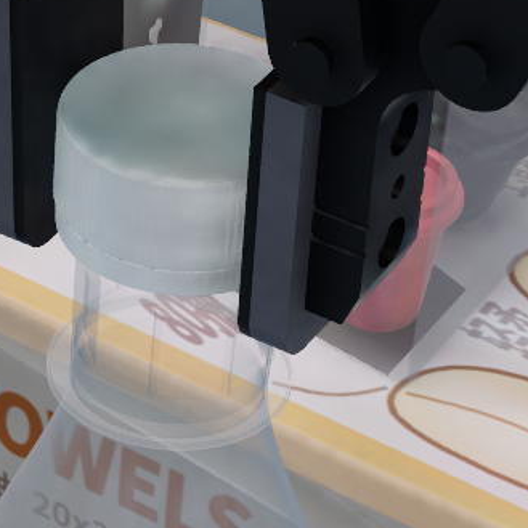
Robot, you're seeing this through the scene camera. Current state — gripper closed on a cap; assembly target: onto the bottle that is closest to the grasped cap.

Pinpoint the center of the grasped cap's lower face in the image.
(179, 222)

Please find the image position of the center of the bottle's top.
(180, 253)

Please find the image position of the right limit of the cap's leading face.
(304, 232)

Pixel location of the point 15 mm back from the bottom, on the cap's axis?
(187, 119)

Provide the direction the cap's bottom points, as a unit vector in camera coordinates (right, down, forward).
[-0.05, 0.77, 0.63]

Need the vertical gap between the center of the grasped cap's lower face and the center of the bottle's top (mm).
3 mm

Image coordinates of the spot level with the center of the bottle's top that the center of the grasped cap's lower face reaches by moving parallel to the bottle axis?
(177, 242)

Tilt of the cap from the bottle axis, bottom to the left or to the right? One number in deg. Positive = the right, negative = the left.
1

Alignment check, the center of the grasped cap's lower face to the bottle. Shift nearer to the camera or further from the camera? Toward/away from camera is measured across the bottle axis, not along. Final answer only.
Nearer

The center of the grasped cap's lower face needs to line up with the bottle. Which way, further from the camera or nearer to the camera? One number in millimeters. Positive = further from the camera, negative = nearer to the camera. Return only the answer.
-2

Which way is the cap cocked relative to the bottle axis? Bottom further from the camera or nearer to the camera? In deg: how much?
Further, 1°

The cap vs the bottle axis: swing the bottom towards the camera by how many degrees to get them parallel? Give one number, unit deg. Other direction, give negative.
1

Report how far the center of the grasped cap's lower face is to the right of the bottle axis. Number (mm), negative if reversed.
0
